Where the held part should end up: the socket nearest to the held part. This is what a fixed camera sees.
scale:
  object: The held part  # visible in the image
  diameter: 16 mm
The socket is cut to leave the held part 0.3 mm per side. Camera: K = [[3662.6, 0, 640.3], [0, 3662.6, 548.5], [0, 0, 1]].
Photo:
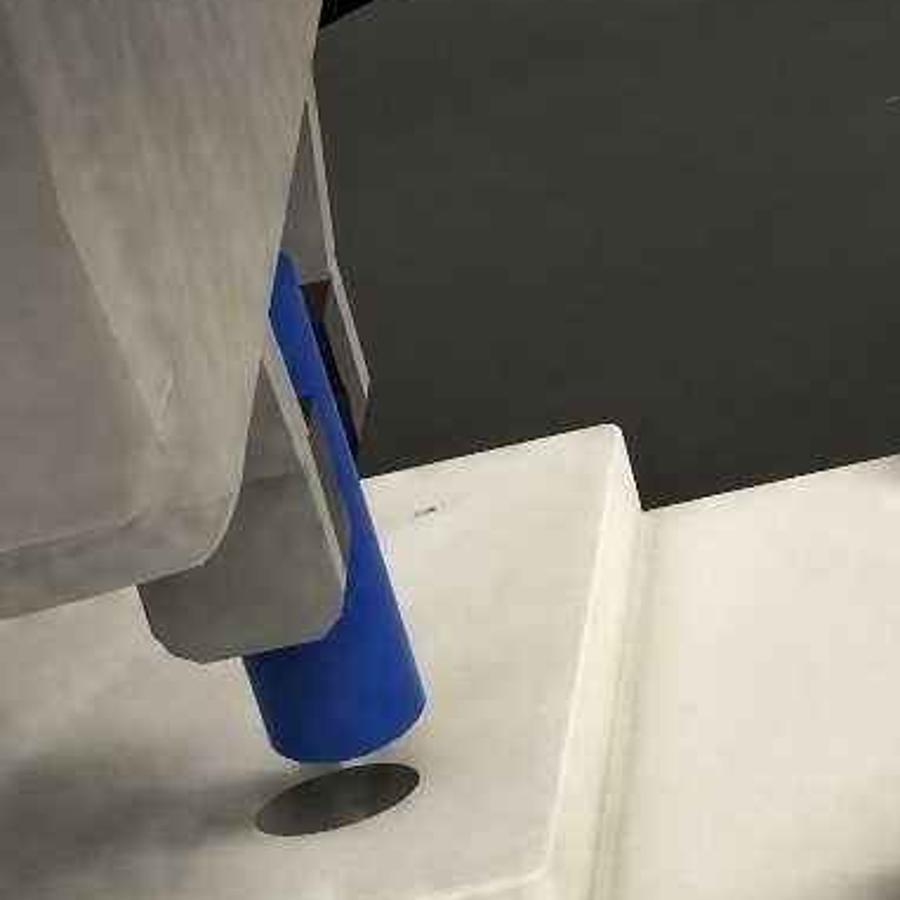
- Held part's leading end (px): [348, 720]
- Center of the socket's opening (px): [336, 797]
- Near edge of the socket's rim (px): [344, 825]
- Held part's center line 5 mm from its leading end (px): [335, 678]
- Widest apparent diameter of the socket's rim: 169 px
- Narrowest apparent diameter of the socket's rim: 56 px
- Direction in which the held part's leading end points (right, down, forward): [0.23, 0.85, 0.48]
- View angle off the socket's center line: 71°
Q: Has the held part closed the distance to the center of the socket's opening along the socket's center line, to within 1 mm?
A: No
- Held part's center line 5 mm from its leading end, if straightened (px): [335, 674]
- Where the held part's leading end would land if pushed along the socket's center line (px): [368, 790]
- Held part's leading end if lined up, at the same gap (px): [316, 728]
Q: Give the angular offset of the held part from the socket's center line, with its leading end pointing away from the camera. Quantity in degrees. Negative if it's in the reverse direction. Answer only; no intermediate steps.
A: 12
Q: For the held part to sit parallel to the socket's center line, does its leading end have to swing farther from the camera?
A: No
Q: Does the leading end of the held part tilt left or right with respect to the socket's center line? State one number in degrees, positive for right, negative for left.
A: 2
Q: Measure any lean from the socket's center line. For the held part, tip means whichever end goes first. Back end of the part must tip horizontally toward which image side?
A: Right
